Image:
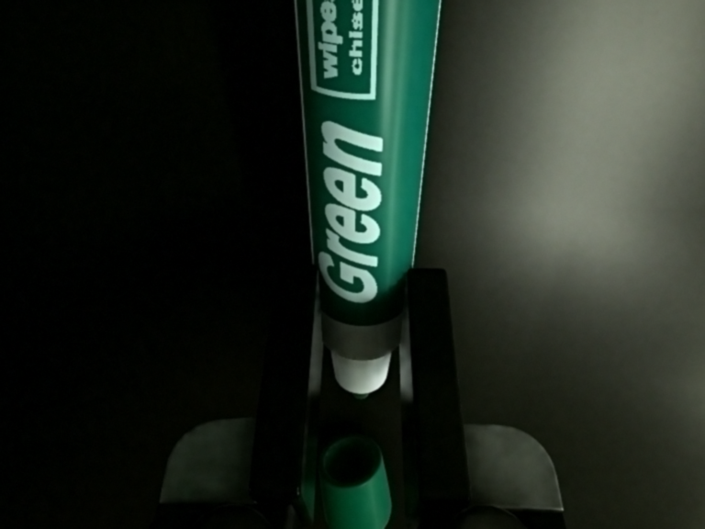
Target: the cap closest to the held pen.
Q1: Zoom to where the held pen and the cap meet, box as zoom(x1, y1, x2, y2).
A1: zoom(200, 209, 520, 529)
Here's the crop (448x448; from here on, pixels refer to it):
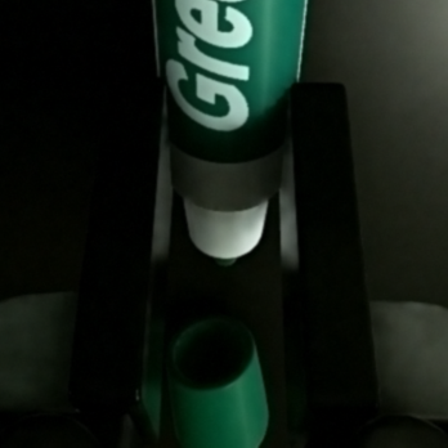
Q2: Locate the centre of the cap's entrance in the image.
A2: [209, 350]
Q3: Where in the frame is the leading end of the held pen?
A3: [224, 258]
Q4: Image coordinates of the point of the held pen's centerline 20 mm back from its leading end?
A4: [226, 170]
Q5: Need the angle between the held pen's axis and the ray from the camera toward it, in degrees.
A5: 37
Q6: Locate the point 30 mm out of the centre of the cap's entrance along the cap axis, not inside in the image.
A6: [178, 231]
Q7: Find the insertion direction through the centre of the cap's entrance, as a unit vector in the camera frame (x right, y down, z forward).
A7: [0.16, 0.82, 0.54]
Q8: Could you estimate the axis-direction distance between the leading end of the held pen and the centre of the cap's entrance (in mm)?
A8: 25.1
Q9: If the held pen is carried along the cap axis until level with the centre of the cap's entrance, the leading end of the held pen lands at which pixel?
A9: [246, 356]
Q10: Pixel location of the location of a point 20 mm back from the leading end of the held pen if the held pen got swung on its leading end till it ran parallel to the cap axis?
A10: [203, 161]
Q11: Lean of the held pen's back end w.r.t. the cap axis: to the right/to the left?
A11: right
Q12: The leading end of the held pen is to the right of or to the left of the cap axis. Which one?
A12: right
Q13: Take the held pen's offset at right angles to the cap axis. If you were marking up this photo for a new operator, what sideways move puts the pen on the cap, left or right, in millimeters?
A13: Left, 6.1 mm
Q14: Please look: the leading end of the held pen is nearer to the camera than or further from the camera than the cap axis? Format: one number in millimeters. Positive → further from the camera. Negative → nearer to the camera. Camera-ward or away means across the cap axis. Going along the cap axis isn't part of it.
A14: -3.2
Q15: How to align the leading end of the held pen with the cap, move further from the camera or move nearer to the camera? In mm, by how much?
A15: 3.2 mm further
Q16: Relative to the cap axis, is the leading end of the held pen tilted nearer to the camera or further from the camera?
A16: further
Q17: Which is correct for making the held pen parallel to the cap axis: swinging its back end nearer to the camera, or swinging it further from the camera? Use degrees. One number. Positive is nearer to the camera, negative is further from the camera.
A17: -8
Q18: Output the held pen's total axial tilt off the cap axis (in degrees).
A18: 11
